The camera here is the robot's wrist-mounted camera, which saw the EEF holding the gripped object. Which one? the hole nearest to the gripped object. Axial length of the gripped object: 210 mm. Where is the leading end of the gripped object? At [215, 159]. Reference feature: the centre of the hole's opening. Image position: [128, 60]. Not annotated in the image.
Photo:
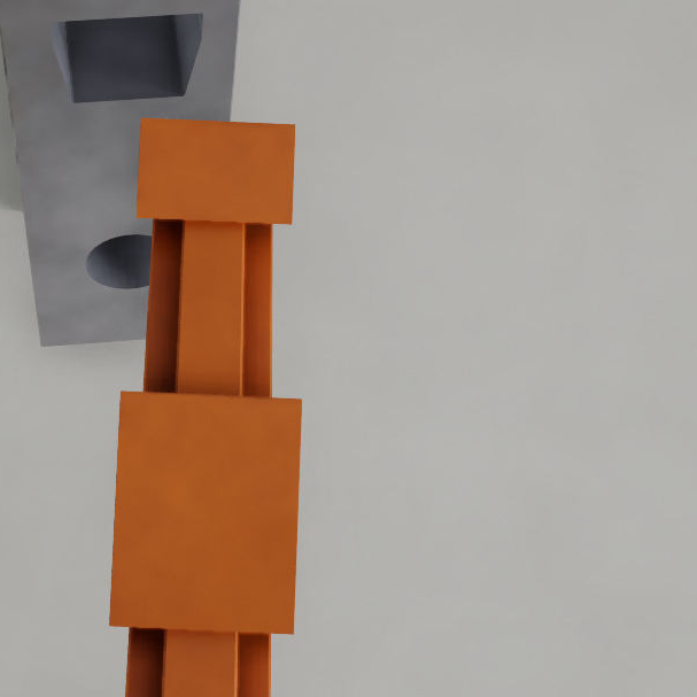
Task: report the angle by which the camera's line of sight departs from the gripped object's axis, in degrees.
50

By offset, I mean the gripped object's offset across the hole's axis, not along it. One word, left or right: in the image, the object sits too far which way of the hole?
right

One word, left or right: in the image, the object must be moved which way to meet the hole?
left

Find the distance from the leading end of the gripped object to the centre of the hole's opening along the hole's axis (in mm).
25

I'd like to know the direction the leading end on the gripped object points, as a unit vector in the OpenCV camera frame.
[0.04, -0.88, 0.47]

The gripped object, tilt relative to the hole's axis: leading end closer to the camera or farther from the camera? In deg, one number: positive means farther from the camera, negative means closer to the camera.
1

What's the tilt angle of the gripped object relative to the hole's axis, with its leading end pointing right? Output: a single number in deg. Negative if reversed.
8

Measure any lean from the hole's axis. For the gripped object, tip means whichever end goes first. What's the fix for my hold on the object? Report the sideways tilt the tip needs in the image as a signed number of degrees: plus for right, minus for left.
-8°

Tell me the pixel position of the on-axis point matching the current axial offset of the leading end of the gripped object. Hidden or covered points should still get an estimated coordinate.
[143, 196]

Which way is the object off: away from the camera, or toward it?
toward

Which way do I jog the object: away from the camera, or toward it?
away

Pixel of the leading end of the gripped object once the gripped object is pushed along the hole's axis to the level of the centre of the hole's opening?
[195, 21]

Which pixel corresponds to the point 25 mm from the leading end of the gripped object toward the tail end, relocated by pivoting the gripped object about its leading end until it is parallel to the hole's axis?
[238, 314]

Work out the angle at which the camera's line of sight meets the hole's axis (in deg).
46
